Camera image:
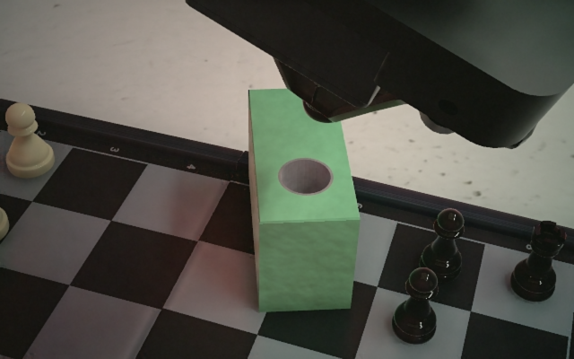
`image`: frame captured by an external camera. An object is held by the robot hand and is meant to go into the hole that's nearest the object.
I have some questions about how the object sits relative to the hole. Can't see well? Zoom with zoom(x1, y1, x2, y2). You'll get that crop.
zoom(240, 30, 460, 250)
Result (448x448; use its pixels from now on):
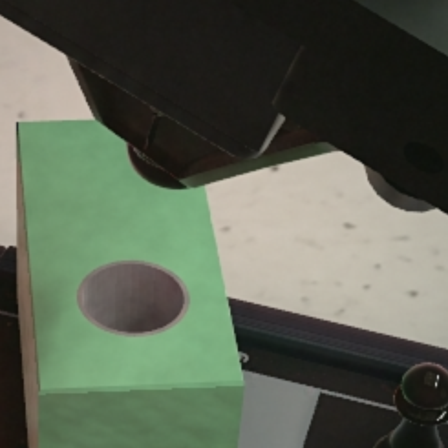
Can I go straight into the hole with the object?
No. Swing the object's back end 3° right and 15° to the far side, pivoting on its lower end. Shift the object 5 mm left and 3 mm to the far side. Then push it straight in.
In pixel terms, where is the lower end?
(178, 150)
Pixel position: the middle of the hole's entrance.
(133, 297)
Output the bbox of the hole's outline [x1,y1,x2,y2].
[82, 263, 184, 332]
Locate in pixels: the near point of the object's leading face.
(177, 191)
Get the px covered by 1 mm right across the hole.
7.7
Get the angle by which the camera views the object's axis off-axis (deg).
37
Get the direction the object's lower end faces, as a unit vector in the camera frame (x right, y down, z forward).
[0.05, 0.53, 0.85]
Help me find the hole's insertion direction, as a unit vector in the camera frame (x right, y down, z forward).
[-0.02, 0.73, 0.68]
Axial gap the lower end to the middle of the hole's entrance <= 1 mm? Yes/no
no
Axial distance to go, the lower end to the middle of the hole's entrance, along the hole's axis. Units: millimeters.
27 mm
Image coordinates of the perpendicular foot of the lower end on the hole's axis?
(141, 133)
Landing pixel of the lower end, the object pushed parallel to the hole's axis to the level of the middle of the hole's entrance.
(167, 314)
